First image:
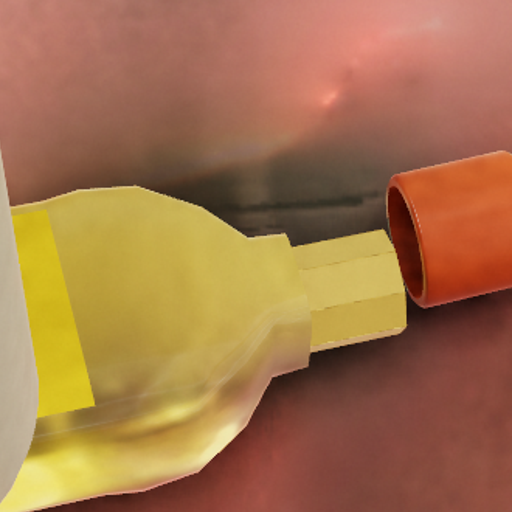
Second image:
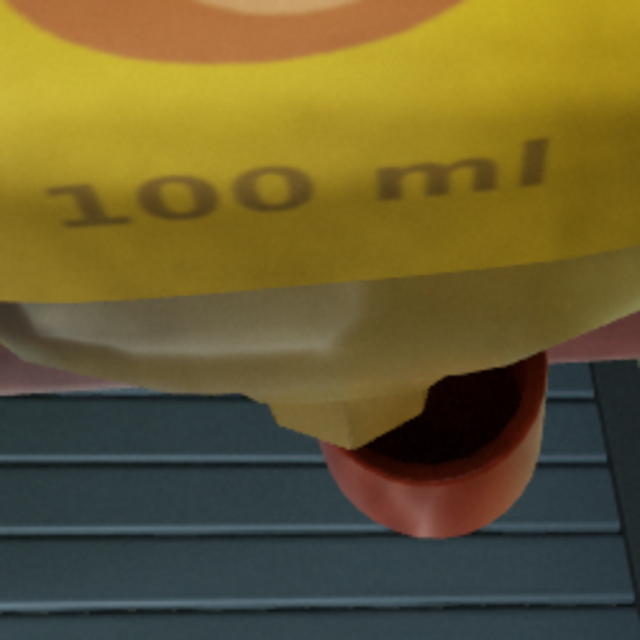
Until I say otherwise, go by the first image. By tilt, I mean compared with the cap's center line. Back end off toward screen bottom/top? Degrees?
Toward screen top, 2°
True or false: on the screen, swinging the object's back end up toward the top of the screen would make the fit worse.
True
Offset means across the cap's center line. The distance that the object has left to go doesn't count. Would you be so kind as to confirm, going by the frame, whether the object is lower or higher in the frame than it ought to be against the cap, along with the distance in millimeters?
Lower, 5.1 mm
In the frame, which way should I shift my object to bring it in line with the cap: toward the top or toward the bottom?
top
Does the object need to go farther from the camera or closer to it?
Farther from the camera, by 3.4 mm.
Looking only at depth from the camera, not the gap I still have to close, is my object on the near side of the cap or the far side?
It's on the near side.
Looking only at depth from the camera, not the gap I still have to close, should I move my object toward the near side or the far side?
Toward the far side.
